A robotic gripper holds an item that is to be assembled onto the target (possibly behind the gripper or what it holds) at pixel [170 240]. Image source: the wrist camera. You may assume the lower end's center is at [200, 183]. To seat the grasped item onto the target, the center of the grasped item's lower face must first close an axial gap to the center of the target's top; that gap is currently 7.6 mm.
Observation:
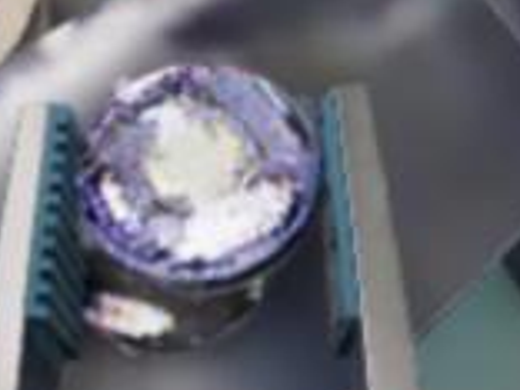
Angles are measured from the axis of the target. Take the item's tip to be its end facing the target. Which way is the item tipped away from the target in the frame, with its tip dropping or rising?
dropping

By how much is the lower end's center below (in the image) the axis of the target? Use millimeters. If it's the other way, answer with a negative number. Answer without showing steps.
-10.2

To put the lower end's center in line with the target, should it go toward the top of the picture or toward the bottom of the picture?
down

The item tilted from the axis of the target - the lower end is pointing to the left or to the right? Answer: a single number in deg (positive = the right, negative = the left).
11.6

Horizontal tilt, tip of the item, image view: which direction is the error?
Right

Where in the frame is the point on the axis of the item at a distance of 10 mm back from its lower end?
[196, 164]

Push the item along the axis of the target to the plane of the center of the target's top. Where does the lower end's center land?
[195, 190]
